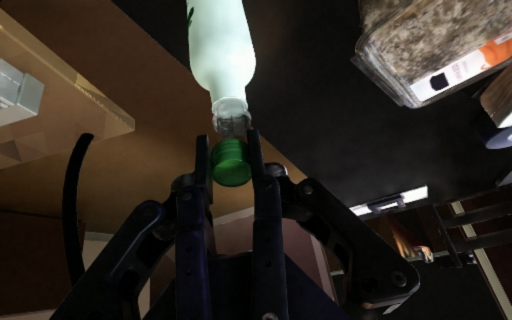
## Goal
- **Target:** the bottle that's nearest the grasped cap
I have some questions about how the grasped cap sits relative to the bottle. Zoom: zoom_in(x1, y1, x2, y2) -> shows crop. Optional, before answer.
zoom_in(180, 110, 280, 210)
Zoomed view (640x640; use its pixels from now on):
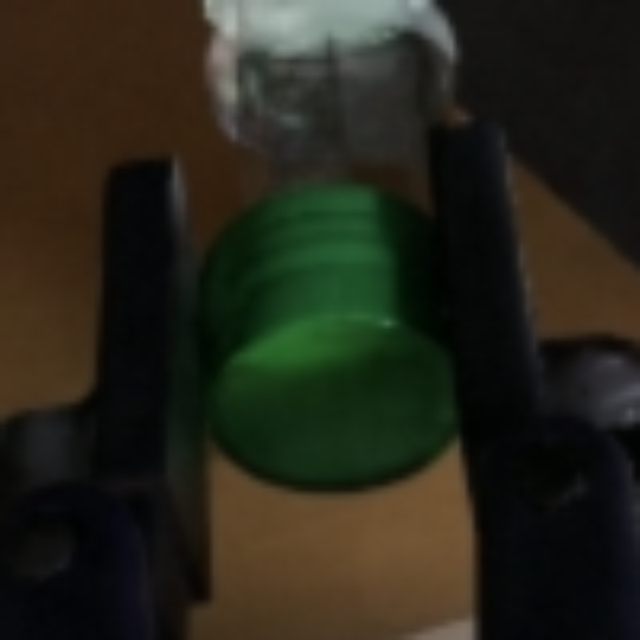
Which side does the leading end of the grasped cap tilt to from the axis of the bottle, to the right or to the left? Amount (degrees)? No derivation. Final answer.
3° right
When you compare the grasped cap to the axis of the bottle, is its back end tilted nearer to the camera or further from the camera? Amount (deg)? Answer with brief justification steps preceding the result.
If it were straight, the grasped cap would be seen about 62° from end-on
It's seen about 45° from end-on
Its back end leans 62 - 45 = 17° nearer to the camera, so its leading end points further from the camera
Answer: 17° nearer
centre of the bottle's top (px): (352, 211)
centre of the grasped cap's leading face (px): (330, 277)
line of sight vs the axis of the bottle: 60°
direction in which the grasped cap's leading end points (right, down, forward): [-0.10, -0.72, 0.68]
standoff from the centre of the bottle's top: 6.9 mm
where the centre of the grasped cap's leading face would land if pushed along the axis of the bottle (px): (322, 215)
